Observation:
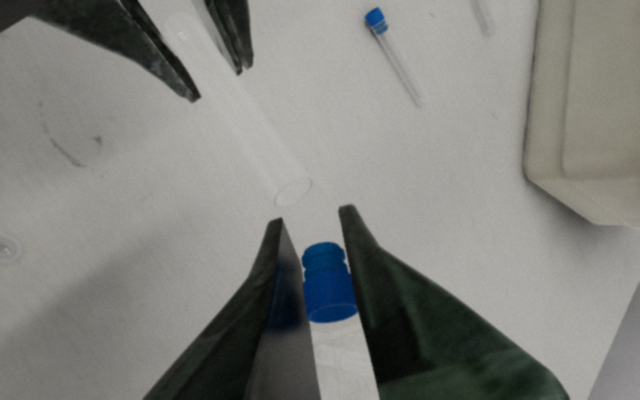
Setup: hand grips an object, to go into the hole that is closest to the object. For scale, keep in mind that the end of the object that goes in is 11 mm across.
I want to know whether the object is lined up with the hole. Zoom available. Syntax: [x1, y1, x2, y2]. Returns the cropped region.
[230, 160, 430, 360]
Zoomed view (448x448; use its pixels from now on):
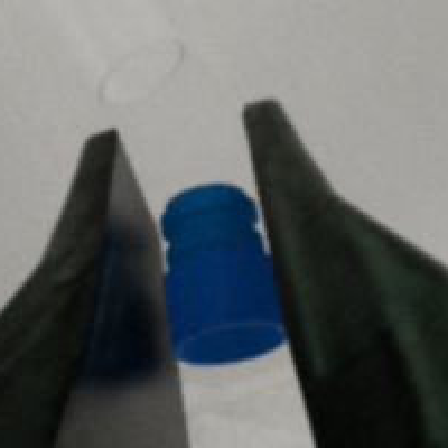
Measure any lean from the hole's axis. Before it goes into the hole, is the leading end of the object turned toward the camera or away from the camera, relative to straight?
away
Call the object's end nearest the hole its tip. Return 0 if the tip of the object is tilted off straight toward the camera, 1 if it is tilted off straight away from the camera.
1
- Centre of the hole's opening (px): [143, 73]
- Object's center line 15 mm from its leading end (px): [229, 329]
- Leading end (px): [206, 203]
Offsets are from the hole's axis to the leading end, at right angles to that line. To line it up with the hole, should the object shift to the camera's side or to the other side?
the other side
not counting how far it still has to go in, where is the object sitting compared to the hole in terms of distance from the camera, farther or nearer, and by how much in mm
nearer, 2.2 mm
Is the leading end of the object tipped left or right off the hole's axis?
Right
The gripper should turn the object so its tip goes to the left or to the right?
So the tip goes to the left.
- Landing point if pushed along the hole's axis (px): [121, 77]
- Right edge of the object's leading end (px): [252, 190]
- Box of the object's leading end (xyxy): [158, 179, 253, 224]
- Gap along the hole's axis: 1.90 cm
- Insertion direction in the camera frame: [-0.53, -0.75, 0.40]
